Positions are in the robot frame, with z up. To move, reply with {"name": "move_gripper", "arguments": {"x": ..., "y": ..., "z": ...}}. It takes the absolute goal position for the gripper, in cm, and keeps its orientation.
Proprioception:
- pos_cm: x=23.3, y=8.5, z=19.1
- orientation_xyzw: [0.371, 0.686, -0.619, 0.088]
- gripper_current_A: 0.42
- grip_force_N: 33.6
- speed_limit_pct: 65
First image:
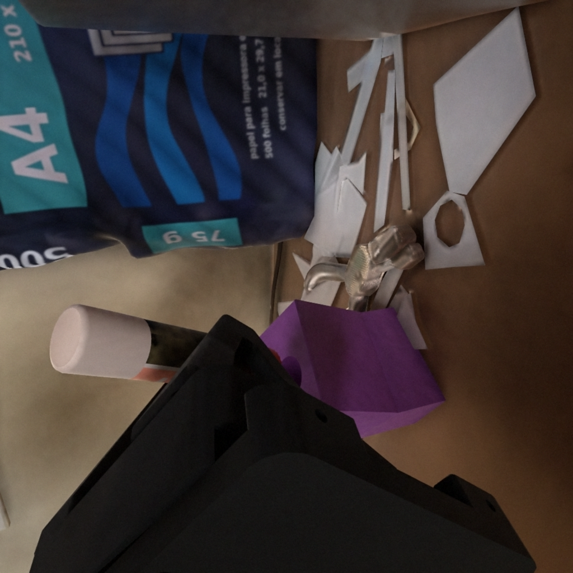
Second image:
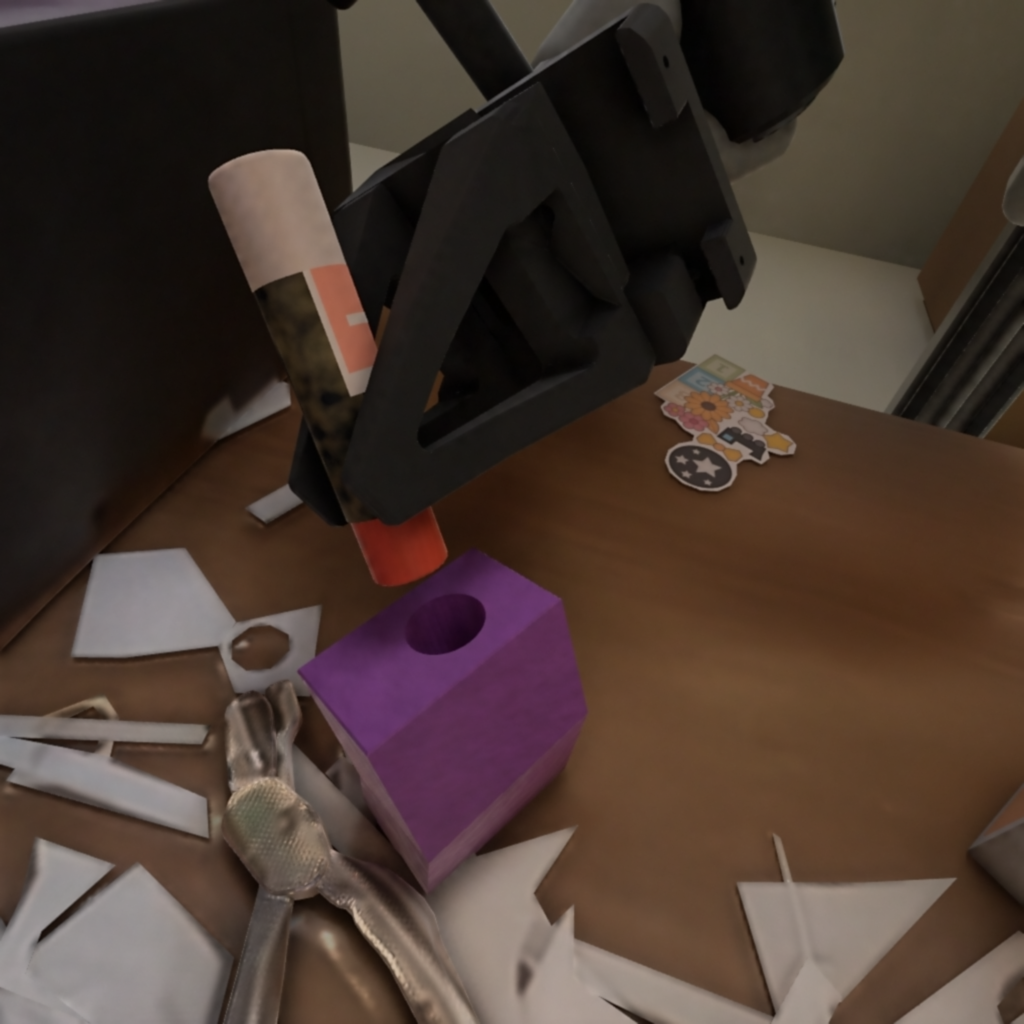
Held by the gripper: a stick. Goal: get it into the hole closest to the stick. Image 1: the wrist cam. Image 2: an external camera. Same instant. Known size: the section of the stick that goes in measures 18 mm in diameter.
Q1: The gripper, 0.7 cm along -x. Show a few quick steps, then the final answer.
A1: Now at x=23.3, y=8.5, z=19.1
Move by x=-0.7, y=0.0, z=0.0
x: 23.3 - 0.7 = 22.6
y: 8.5 + 0.0 = 8.5
z: 19.1 + 0.0 = 19.1
=> {"name": "move_gripper", "arguments": {"x": 22.6, "y": 8.5, "z": 19.1}}
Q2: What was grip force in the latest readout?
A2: 33.6 N
